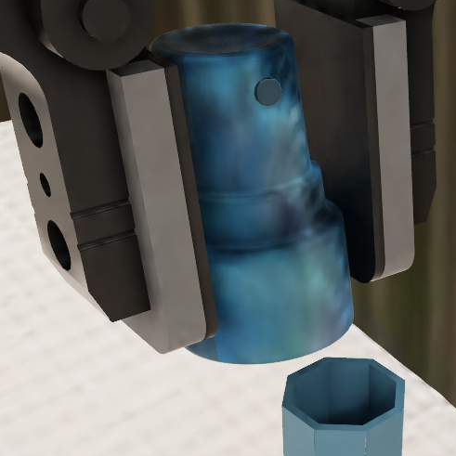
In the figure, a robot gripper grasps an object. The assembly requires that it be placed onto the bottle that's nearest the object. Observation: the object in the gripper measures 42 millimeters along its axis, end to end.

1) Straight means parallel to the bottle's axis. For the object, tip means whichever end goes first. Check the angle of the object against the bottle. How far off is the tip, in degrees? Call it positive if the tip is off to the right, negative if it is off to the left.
+3.3°
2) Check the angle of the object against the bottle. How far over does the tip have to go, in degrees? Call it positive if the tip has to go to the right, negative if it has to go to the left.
-3.3°
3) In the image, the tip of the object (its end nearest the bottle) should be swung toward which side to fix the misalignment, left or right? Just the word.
left
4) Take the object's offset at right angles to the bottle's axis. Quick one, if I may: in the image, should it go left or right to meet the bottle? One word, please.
right
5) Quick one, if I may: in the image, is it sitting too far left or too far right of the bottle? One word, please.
left
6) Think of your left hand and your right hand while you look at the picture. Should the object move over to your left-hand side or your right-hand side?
It should move over to the right-hand side.
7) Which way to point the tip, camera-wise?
Away from the camera.
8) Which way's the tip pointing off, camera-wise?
Toward the camera.
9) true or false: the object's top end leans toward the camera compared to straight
false
